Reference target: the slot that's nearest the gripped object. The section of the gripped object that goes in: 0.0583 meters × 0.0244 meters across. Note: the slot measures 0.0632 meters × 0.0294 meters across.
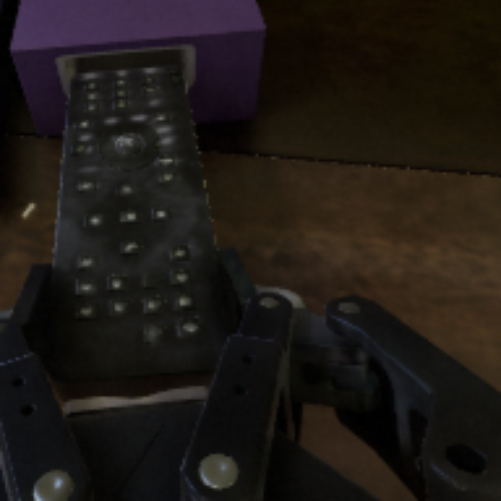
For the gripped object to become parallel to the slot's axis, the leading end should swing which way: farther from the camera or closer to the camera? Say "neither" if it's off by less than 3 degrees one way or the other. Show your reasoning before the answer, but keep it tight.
Leading end at (127, 84)
50 mm back along its center line: (131, 161)
If it were straight, that would be at (130, 166)
The difference has a component of 4.4 px closer to the camera
At about 1.3 px/mm, that's 4.4 / 1.3 = 3.4 mm
Its rear end leans asin(3.4 / 50) = 4° that way, so its leading end points farther from the camera
Answer: Closer
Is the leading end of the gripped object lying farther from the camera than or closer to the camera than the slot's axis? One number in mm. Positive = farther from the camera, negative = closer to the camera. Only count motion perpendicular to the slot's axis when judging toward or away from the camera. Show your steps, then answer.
Leading end at (127, 84), slot at (127, 72)
Gap along the axis ≈ 6.0 mm
Pushed straight in, it lands at (127, 76)
Its miss has a component of 3.3 px farther from the camera
Scale that way ≈ 1.31 px/mm
Offset = 3.3 / 1.31 = 2.5 mm
Answer: +2.5
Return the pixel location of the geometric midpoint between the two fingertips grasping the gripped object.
(136, 277)
